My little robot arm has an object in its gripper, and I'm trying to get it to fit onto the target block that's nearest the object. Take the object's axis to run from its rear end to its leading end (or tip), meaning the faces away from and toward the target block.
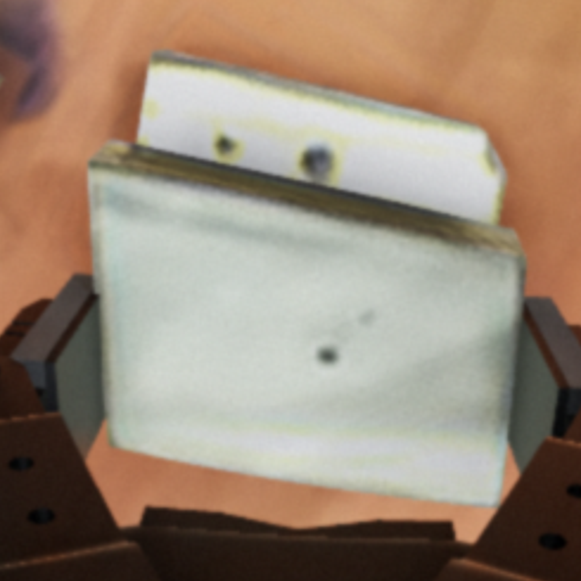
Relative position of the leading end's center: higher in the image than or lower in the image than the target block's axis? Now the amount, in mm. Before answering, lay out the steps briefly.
Leading end at [308, 317], target block at [314, 197]
Gap along the axis ≈ 7.1 mm
Pushed straight on, it lands at [309, 308]
Its miss has a component of 111.1 px down in the image
Scale that way ≈ 5.6 px/mm
Offset = 111.1 / 5.6 = 19.8 mm
=> lower, 19.8 mm

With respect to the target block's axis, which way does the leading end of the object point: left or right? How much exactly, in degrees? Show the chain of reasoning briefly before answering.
Leading end at [308, 317]
10 mm back along its center line: [307, 339]
If it were straight, that would be at [306, 332]
The difference has a component of 0.7 px right
At about 6.29 px/mm, that's 0.7 / 6.29 = 0.1 mm
Its rear end leans asin(0.1 / 10) = 1° that way, so its leading end points left
=> left, 1°

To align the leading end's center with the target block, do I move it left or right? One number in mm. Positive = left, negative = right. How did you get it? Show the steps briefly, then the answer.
Leading end at [308, 317], target block at [314, 197]
Gap along the axis ≈ 7.1 mm
Pushed straight on, it lands at [309, 308]
Its miss has a component of 5.2 px left
Scale that way ≈ 5.68 px/mm
Offset = 5.2 / 5.68 = 0.9 mm
=> -0.9

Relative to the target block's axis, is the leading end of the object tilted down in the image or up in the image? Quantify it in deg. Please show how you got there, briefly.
Leading end at [308, 317]
10 mm back along its center line: [307, 339]
If it were straight, that would be at [306, 332]
The difference has a component of 7.5 px down in the image
At about 6.05 px/mm, that's 7.5 / 6.05 = 1.2 mm
Its rear end leans asin(1.2 / 10) = 7° that way, so its leading end points up in the image
=> up, 7°
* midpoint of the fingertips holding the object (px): [310, 342]
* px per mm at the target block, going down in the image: 5.7
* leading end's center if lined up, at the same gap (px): [313, 201]
